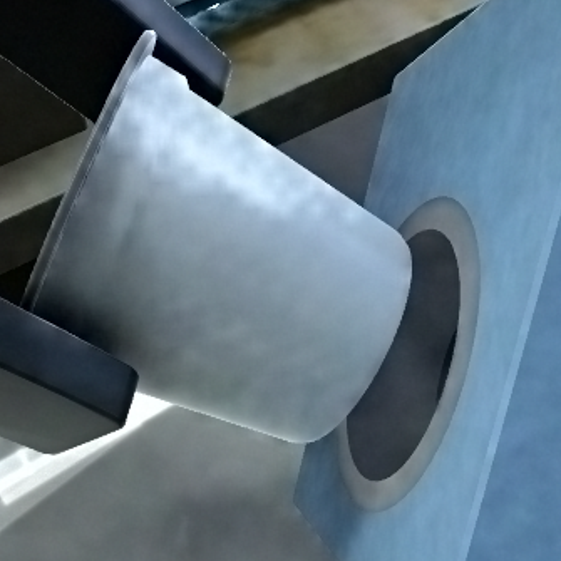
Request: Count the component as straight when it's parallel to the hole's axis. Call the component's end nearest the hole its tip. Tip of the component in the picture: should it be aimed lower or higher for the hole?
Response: higher
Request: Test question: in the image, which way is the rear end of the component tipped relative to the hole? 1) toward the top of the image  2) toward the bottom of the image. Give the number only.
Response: 1
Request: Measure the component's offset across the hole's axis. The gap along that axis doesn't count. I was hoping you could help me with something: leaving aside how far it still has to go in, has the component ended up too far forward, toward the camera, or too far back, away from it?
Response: back
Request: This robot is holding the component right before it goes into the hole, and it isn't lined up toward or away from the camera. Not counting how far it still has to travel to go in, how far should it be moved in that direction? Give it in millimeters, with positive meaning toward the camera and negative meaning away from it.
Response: +3.2 mm
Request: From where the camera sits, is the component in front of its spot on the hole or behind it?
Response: behind
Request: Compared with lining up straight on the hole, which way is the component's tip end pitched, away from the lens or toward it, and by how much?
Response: Away from the lens, 3.1°
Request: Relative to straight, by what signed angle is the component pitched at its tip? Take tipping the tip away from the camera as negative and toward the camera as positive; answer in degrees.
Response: -3.1°
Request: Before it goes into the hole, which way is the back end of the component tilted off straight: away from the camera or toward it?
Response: The back end is tilted 3.1° toward the camera.
